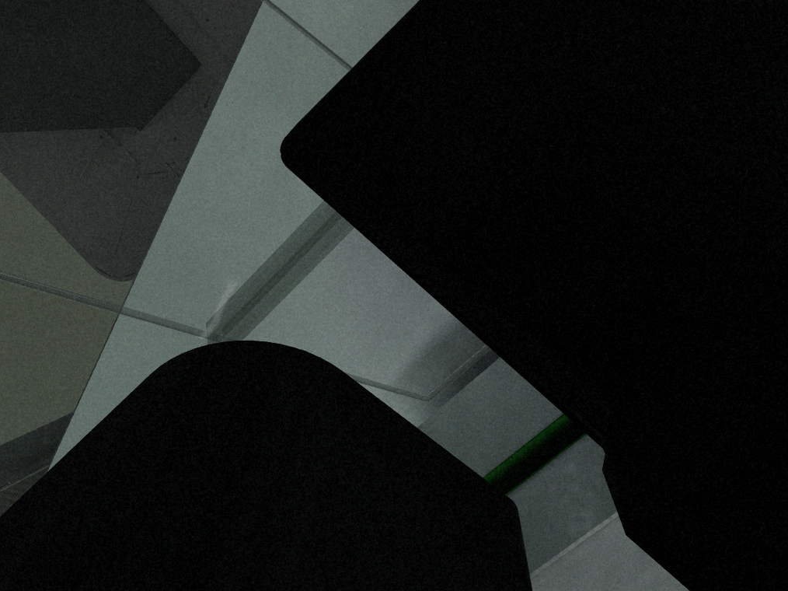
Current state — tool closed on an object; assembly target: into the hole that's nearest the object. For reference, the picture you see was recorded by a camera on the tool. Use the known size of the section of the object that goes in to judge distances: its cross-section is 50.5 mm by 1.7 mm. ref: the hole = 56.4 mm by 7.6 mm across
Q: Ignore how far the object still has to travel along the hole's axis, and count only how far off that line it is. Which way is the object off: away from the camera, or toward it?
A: toward
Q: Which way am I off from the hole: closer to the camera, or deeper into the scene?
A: Closer to the camera.
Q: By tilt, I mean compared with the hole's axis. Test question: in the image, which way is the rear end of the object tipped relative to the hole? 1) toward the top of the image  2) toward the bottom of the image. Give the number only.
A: 2
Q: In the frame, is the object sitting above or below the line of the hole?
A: Above
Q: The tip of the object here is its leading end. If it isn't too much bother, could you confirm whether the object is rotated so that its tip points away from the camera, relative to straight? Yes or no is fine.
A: Yes
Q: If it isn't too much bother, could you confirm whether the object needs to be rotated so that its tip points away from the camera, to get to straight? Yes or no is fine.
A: No
